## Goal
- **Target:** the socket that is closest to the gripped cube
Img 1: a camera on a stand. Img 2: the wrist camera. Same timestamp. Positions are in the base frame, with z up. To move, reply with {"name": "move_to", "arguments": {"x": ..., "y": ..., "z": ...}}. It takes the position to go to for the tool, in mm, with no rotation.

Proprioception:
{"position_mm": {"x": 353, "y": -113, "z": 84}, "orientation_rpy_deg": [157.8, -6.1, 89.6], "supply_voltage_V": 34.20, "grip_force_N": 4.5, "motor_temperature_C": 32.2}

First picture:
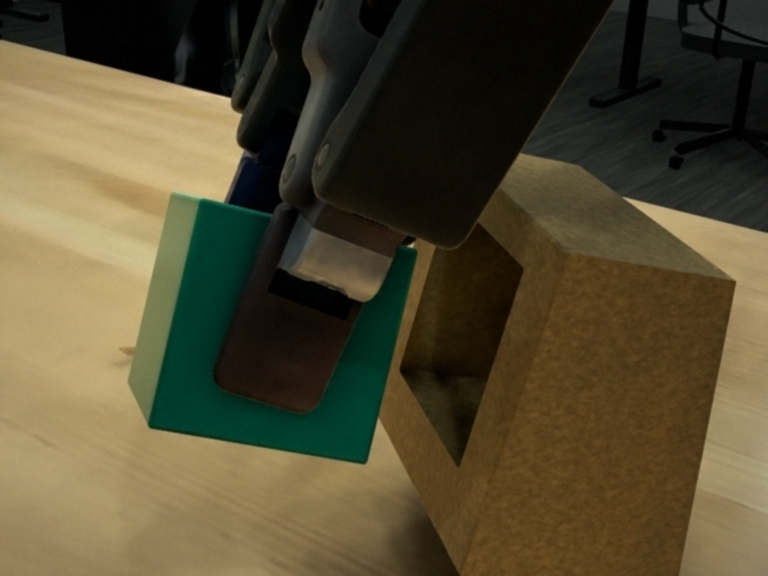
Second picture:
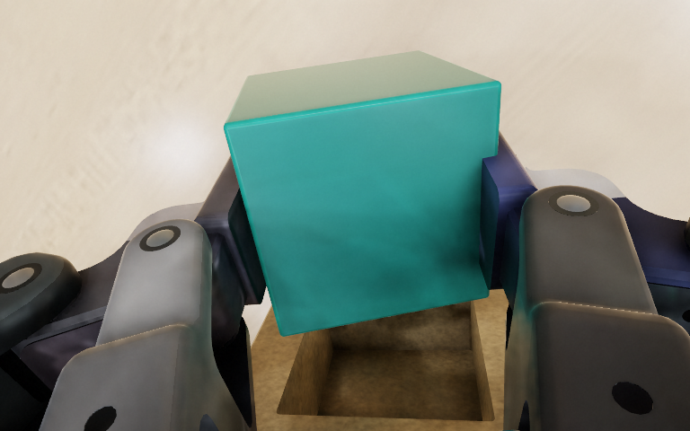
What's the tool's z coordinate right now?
84 mm
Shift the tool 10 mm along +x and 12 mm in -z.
{"name": "move_to", "arguments": {"x": 363, "y": -113, "z": 72}}
